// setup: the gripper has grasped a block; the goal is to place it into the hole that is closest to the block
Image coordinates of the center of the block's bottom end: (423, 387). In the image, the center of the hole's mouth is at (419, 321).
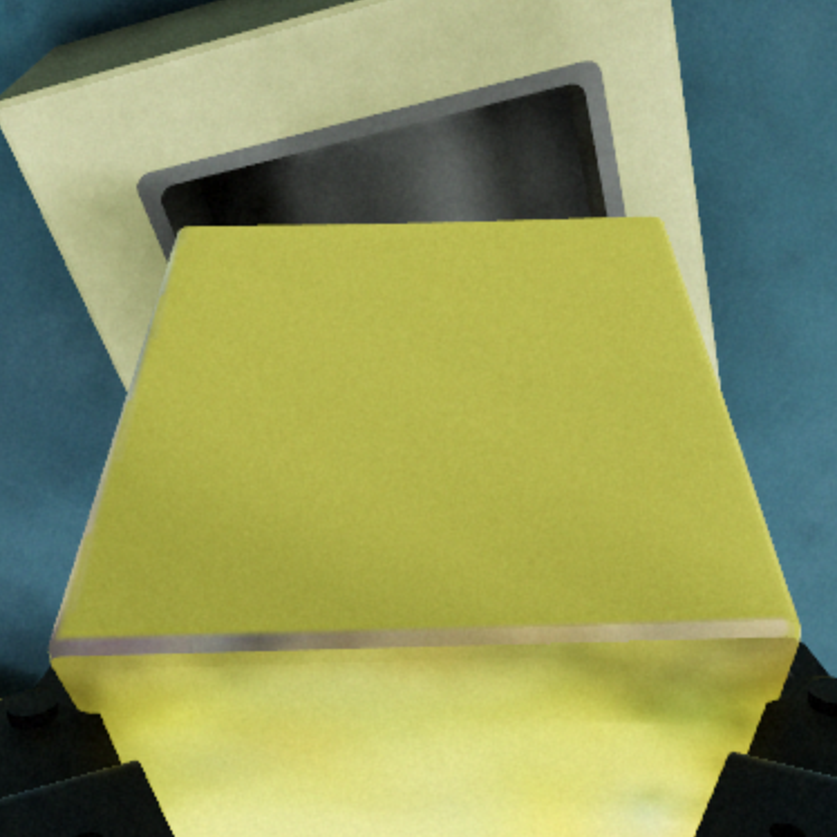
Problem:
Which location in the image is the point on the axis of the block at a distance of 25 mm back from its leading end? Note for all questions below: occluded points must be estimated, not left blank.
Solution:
(425, 503)

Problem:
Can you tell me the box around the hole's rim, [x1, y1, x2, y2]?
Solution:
[155, 76, 645, 515]

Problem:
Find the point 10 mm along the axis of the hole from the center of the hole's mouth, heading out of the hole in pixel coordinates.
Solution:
(421, 348)

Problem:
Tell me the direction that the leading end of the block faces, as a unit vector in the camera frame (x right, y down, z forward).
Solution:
[0.00, -0.67, 0.74]

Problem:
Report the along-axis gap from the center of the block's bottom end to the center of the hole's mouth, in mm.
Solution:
17.9

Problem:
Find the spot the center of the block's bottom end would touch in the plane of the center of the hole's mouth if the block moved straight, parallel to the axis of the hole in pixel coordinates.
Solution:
(419, 335)

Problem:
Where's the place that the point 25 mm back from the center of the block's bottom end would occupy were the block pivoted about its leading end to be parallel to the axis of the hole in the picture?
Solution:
(429, 477)

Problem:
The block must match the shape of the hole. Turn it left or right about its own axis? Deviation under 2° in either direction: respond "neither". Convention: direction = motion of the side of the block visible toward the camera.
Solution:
Left

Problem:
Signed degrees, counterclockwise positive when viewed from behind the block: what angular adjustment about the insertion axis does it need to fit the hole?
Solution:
+13

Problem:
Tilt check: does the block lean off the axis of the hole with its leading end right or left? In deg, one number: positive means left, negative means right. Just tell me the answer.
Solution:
-2

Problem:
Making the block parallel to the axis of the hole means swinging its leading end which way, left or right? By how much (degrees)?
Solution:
2° left

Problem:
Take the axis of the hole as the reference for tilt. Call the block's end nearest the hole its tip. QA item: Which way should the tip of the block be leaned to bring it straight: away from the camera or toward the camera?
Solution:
The tip should be leaned 12° away from the camera.

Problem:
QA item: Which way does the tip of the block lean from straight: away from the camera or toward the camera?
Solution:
The tip leans 12° toward the camera.

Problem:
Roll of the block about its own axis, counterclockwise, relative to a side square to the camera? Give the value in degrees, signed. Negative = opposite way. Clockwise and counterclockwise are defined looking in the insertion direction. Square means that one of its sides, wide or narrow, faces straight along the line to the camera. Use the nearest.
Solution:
1

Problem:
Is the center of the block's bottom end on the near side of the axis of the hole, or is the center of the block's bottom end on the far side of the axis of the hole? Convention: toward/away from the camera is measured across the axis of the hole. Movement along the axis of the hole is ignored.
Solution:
Far side

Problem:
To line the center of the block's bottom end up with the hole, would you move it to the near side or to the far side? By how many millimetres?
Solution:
3.1 mm to the near side
